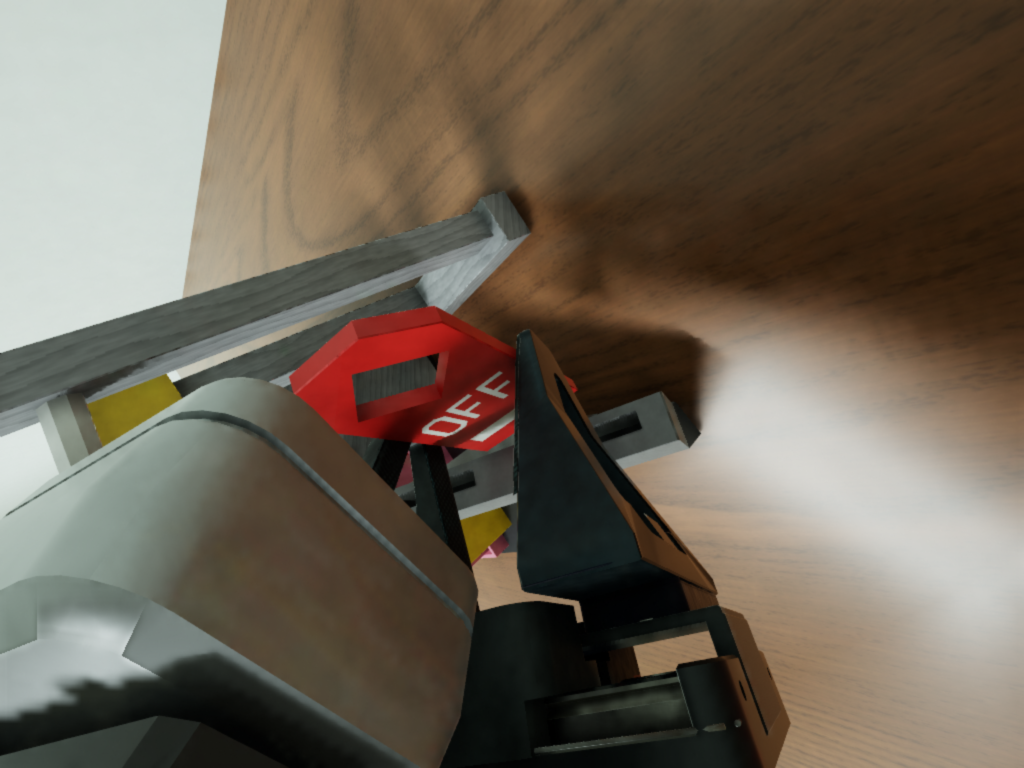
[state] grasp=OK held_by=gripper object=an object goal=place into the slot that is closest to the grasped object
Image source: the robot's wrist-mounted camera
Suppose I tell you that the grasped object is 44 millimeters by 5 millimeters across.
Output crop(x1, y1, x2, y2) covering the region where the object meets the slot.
crop(190, 190, 640, 640)
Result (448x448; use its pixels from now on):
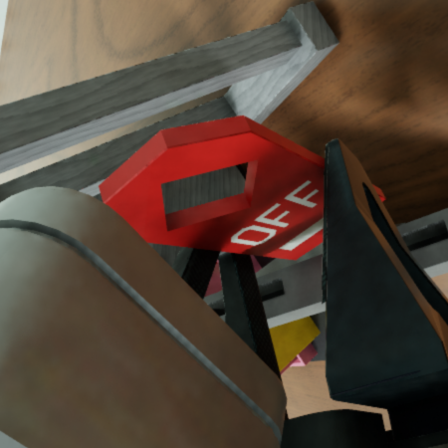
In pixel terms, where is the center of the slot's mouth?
(386, 249)
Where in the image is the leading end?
(336, 225)
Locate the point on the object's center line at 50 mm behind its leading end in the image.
(259, 203)
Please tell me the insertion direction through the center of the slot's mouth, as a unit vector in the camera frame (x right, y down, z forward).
[0.46, 0.24, 0.85]
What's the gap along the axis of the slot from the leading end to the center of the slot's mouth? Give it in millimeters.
2.7 mm
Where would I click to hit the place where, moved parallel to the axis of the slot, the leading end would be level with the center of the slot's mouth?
(339, 226)
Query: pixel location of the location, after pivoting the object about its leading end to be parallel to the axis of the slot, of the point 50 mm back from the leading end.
(261, 194)
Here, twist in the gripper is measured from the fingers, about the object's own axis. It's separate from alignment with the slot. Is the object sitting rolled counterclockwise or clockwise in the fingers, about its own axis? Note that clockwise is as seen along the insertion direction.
counterclockwise
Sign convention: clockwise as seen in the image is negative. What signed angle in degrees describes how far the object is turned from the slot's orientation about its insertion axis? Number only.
13
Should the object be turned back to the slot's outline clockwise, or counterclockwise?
clockwise
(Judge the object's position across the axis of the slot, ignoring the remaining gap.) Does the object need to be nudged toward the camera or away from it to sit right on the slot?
Toward it
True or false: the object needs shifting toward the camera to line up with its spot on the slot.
True
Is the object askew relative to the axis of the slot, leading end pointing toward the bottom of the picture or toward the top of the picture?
up
